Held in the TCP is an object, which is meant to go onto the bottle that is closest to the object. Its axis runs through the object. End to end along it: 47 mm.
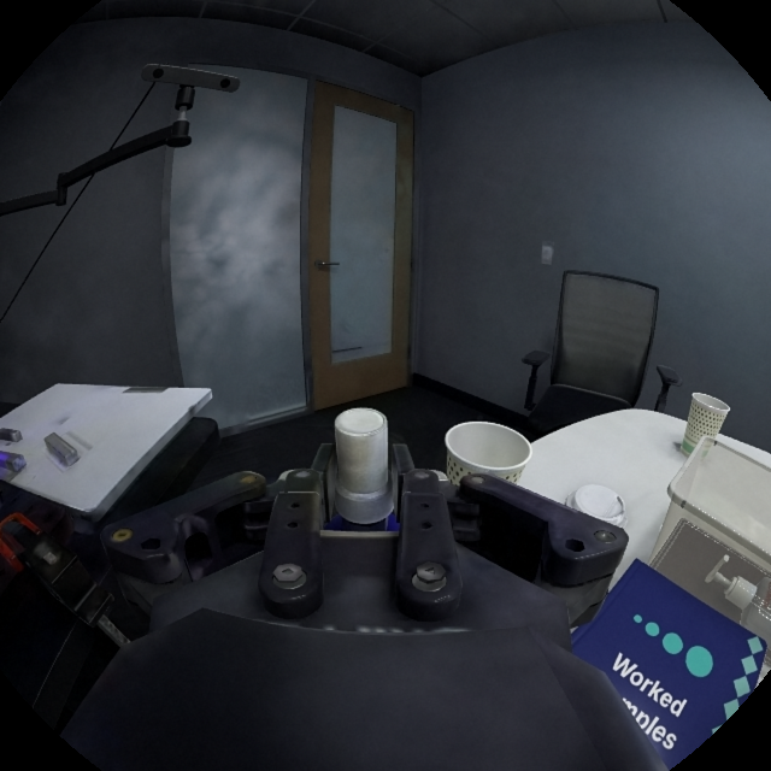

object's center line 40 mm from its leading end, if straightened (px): (364, 430)
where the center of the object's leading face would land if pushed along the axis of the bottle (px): (365, 510)
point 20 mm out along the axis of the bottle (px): (364, 478)
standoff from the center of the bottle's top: 5.6 mm

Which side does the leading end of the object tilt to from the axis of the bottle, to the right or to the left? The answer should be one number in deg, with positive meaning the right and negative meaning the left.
1
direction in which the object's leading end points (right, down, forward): [0.00, 0.90, 0.43]
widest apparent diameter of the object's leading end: 60 px
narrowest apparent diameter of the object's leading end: 41 px
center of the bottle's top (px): (365, 510)

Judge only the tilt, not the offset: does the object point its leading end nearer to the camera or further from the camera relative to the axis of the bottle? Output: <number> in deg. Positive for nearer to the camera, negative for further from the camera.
-5

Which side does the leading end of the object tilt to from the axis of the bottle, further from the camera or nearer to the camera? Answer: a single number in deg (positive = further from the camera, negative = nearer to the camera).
5
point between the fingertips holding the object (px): (364, 463)
